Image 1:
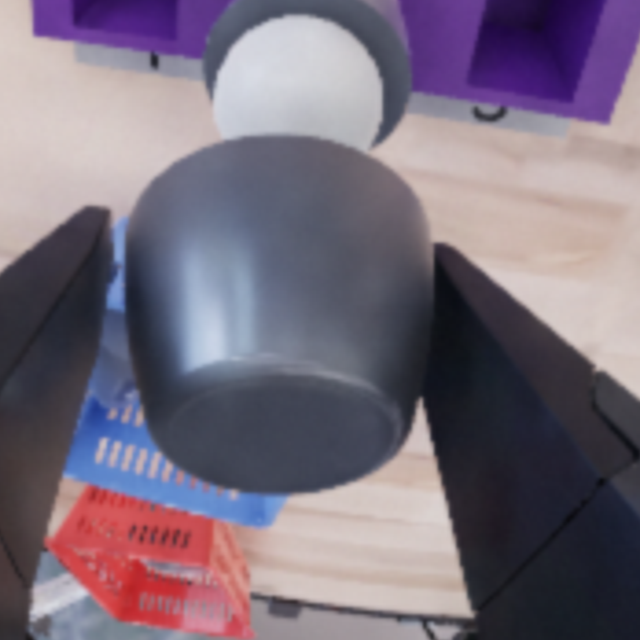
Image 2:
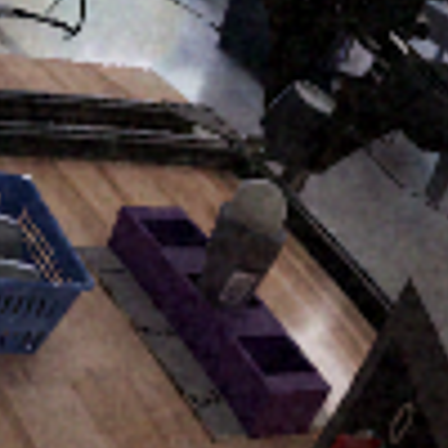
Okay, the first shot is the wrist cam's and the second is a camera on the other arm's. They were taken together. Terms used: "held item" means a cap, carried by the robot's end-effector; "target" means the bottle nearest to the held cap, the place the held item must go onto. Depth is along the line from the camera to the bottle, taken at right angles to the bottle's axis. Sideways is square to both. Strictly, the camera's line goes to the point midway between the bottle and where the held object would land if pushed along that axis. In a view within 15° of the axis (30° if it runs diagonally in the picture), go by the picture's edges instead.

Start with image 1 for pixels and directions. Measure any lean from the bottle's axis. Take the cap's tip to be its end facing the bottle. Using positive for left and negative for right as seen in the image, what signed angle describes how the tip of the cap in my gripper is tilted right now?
9°
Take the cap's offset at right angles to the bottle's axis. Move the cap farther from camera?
Yes
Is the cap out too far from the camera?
No
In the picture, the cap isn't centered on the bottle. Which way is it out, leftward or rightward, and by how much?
Rightward, 2.6 mm
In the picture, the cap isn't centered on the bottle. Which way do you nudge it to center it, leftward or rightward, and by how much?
Leftward, 2.6 mm
